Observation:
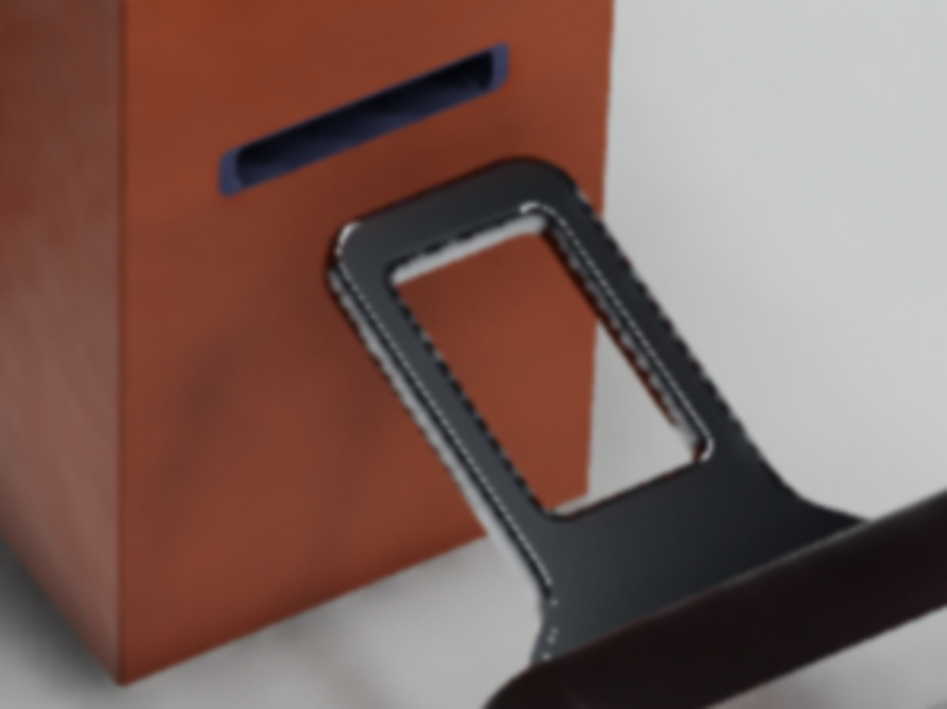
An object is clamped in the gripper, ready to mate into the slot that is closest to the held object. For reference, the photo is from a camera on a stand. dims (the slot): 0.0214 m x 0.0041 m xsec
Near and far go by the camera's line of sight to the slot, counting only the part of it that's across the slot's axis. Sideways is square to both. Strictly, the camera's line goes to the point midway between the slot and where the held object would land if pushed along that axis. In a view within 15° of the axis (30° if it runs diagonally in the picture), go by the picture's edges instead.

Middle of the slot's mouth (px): (364, 119)
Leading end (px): (424, 196)
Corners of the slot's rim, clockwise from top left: (236, 150), (493, 48), (491, 90), (235, 191)
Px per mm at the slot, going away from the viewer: 8.5
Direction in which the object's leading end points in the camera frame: [-0.50, -0.76, 0.43]
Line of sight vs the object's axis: 64 degrees
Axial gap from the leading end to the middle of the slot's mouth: 7 mm
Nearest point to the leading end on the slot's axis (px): (417, 183)
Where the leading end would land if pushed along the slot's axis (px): (371, 133)
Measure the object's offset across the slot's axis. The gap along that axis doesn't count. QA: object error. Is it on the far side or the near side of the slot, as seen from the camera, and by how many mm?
Far side, 2 mm
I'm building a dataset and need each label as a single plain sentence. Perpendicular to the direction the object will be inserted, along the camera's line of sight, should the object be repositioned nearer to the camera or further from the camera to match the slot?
It should be repositioned nearer to the camera.
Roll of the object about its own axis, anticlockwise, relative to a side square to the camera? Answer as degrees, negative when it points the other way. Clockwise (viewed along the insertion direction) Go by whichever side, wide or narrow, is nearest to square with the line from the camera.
-26
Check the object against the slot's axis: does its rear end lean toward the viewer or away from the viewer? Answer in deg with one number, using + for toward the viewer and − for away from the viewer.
-11
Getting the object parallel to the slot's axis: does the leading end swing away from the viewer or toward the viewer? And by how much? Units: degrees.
Away, 11 degrees
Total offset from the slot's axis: 2 mm
